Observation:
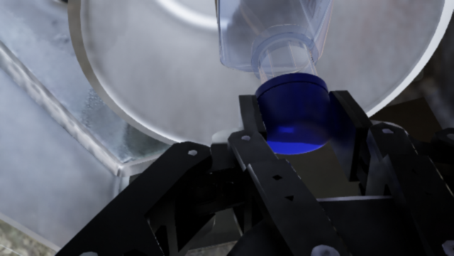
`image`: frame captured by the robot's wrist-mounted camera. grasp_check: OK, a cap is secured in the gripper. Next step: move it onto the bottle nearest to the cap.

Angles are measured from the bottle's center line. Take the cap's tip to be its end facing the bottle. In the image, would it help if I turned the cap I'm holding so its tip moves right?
No
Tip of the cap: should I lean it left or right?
Left.
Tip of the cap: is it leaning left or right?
Right.
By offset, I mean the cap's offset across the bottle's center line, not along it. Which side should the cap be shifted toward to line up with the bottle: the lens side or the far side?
the far side
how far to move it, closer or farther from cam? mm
farther, 3.0 mm
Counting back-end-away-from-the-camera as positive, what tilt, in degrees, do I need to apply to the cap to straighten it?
-9 degrees
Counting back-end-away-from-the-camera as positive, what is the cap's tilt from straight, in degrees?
9 degrees
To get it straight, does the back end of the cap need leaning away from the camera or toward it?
Toward the camera
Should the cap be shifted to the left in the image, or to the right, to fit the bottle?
It should be shifted to the right.
